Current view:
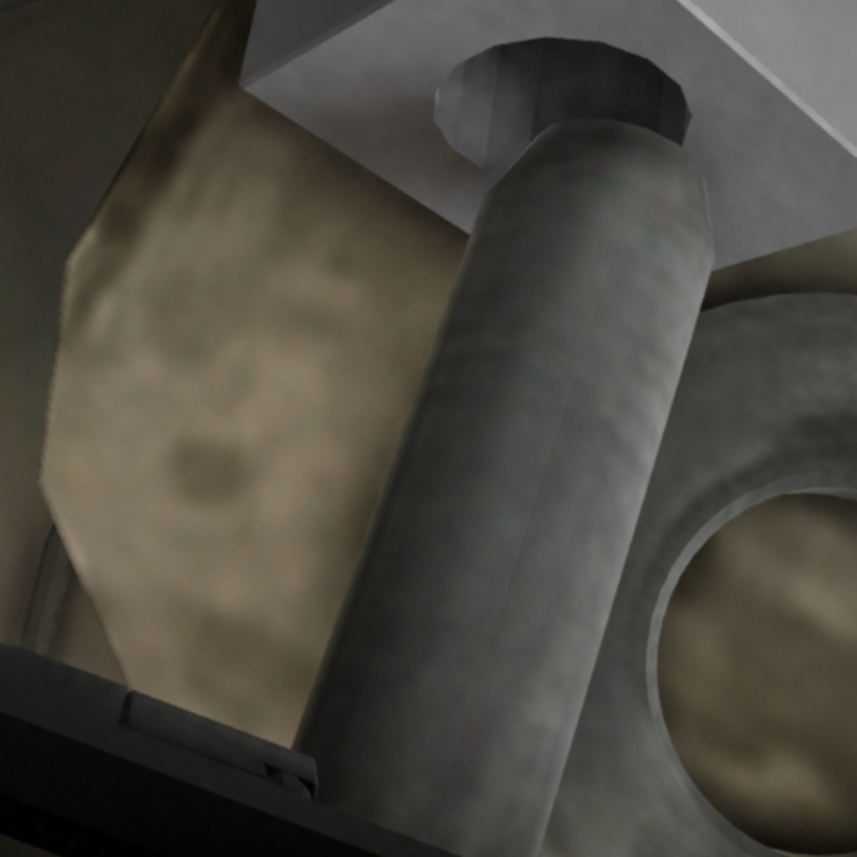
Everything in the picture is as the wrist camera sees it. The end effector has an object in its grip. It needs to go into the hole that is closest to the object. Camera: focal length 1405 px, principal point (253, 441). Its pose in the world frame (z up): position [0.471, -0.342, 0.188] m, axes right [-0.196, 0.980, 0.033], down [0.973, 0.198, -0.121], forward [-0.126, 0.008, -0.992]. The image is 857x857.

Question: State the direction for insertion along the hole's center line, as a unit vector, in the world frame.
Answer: [-0.97, 0.00, -0.23]

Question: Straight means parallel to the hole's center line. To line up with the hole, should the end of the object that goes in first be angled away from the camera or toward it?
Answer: away

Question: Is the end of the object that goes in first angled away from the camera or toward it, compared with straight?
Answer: toward

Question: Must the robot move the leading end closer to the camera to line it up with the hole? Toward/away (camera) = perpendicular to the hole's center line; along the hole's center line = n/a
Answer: Yes

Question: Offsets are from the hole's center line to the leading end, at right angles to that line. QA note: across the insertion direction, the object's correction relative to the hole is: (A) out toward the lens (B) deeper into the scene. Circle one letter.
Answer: A

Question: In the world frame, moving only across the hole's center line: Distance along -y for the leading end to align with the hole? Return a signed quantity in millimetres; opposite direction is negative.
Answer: 7

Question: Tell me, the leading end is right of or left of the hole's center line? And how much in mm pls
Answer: Right, 6 mm

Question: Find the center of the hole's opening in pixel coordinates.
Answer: (559, 118)

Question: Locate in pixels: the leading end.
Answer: (616, 168)

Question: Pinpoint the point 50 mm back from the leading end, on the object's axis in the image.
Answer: (471, 621)

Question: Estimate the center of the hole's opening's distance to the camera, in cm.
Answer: 15.4 cm

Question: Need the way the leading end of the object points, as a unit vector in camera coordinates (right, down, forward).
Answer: [0.34, -0.90, 0.26]

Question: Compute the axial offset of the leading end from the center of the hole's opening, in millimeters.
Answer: 5 mm

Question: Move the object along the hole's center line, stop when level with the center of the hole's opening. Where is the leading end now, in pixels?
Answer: (620, 130)

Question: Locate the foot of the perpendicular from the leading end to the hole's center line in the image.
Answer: (554, 156)

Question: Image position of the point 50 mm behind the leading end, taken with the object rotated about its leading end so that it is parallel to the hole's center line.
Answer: (565, 636)
